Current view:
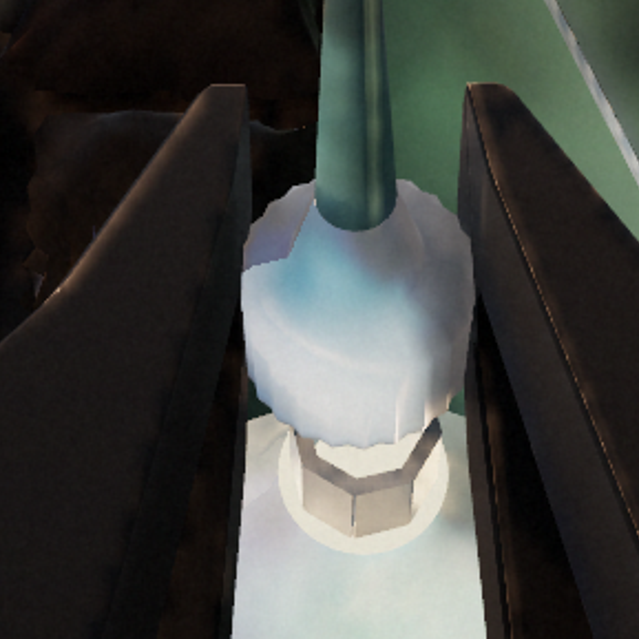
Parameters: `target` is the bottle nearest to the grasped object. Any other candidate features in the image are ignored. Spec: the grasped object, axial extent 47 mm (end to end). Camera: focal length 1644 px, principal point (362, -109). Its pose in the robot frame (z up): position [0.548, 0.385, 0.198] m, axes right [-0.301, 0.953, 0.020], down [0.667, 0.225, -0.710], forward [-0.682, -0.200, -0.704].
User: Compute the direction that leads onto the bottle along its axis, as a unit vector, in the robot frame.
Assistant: [0.00, 0.00, -1.00]
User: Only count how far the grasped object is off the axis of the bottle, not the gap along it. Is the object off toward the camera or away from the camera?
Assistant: toward the camera
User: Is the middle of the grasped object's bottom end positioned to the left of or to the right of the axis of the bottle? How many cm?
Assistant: Left, 0.1 cm
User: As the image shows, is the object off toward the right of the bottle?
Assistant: No
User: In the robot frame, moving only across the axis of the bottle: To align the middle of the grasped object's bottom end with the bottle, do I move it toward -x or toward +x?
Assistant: -x
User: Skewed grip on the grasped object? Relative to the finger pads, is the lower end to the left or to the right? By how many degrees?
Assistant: Right, 1°
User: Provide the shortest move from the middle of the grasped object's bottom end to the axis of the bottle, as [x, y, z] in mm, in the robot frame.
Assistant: [-4.0, -0.3, 0.0]
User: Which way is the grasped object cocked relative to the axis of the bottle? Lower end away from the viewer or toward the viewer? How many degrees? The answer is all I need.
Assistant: Away, 1°
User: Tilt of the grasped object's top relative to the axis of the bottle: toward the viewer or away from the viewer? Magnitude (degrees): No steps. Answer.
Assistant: Toward, 1°
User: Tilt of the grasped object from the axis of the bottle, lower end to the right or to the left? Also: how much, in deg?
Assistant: Right, 1°
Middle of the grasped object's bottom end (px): (357, 342)
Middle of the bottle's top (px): (365, 422)
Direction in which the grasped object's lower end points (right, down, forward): [0.01, 0.69, 0.72]
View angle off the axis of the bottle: 27°
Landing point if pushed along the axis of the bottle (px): (353, 468)
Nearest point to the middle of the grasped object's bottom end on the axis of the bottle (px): (370, 293)
